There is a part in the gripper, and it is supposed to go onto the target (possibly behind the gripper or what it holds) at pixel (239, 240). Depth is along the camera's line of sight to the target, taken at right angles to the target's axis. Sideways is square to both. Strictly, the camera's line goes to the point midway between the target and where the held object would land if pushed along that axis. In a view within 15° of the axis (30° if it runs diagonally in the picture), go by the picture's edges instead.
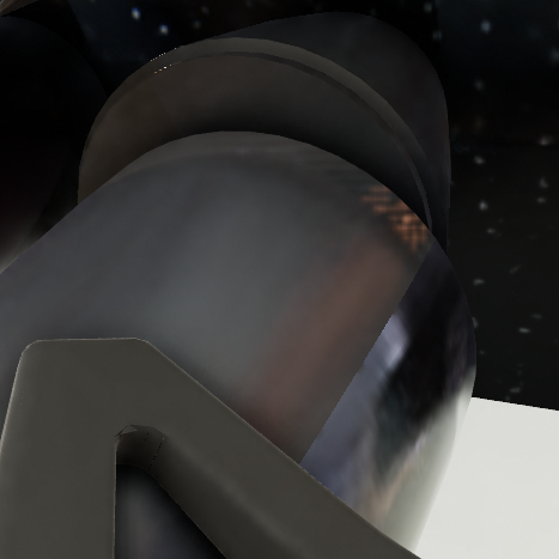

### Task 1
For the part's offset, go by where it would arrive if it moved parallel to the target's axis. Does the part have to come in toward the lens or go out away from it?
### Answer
in
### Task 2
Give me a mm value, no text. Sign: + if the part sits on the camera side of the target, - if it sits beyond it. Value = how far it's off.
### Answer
-10.2
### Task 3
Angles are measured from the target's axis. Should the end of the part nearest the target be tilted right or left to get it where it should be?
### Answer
left
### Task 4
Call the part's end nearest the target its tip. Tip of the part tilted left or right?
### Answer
Right
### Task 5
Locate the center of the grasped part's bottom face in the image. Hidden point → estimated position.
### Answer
[253, 334]
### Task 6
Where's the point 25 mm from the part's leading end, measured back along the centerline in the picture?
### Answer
[205, 402]
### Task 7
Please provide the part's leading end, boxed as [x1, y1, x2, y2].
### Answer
[73, 131, 476, 505]
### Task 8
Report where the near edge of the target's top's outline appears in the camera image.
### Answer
[340, 88]
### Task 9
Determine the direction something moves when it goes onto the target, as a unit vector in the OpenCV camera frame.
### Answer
[0.39, -0.40, 0.83]
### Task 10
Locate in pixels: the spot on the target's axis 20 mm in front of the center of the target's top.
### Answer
[204, 282]
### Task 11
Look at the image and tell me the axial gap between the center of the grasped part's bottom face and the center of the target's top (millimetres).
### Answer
10.1 mm
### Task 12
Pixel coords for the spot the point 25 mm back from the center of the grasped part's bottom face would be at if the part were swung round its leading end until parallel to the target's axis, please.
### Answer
[209, 404]
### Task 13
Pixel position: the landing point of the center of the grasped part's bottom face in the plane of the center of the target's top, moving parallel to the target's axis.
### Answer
[268, 310]
